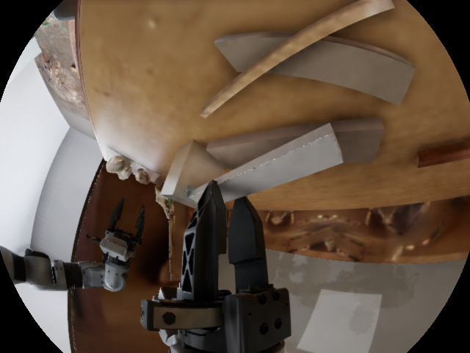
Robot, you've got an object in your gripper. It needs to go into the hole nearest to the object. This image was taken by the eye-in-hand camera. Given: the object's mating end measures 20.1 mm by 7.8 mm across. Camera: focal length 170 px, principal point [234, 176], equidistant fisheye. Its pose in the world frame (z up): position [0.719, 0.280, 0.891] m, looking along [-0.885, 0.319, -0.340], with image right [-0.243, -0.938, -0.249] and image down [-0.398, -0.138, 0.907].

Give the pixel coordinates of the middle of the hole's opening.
[196, 194]

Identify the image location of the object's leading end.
[198, 199]

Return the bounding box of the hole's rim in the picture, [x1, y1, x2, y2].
[184, 184, 206, 202]

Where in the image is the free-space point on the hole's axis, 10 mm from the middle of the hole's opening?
[201, 194]

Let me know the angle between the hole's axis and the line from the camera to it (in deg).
30°

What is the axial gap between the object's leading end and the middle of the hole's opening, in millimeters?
2 mm

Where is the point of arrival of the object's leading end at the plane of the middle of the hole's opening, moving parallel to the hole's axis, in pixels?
[197, 199]

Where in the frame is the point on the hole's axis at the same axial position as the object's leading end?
[197, 194]

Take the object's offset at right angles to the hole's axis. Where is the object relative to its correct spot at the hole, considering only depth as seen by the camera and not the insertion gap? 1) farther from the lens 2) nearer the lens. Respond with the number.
1

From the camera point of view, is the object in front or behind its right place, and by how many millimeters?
Behind, 2 mm

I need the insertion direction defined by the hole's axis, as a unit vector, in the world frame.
[-0.51, 0.86, 0.00]

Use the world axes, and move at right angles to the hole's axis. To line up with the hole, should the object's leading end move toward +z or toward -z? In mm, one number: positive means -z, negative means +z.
+4

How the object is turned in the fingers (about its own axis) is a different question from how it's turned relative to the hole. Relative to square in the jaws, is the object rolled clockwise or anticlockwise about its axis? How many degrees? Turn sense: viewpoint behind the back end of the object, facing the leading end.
Clockwise, 14°

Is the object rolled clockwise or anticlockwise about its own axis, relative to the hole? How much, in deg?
Clockwise, 11°

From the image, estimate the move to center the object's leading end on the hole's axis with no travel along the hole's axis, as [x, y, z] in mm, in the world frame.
[3.1, 1.8, -4.2]

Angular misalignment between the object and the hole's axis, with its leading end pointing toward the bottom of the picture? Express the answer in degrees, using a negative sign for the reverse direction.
+11

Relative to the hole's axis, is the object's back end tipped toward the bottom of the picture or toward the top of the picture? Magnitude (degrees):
Up, 11°

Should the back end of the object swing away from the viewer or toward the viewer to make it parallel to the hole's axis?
Away

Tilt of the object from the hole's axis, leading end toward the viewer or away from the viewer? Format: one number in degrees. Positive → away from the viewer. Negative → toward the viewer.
+3

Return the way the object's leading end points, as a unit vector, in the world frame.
[-0.60, 0.79, 0.17]
